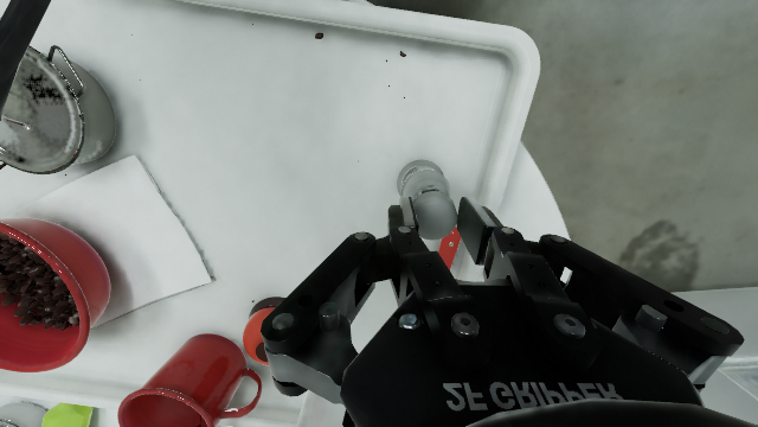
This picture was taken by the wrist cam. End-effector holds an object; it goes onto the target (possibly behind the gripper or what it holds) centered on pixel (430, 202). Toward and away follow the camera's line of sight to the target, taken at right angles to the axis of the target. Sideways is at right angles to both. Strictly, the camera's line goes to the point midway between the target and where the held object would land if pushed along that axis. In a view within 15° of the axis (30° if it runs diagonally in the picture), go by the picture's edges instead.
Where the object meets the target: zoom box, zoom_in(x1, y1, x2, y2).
zoom_in(360, 150, 480, 270)
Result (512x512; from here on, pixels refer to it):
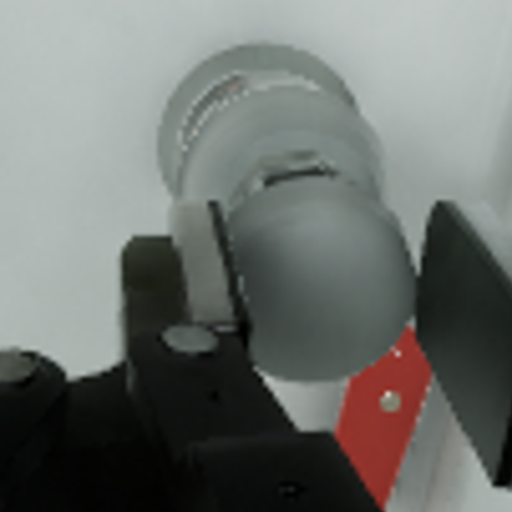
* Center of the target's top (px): (300, 226)
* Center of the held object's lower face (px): (306, 275)
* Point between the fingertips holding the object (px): (316, 265)
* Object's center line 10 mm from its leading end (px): (319, 303)
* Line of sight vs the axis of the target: 18°
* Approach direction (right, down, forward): [0.04, -0.31, 0.95]
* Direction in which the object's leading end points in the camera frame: [-0.02, -0.39, 0.92]
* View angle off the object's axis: 26°

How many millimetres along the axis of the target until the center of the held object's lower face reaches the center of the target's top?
Can't tell exactly from this far: probably 27 to 48 mm. A closer look would help.
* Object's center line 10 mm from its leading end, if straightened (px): (316, 297)
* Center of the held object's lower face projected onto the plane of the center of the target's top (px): (280, 218)

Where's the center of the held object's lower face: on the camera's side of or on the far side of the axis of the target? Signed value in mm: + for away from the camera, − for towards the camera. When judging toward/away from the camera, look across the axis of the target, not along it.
-2.7

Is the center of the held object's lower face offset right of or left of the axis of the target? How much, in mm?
Left, 2.3 mm

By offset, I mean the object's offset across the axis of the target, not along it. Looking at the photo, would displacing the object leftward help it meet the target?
No
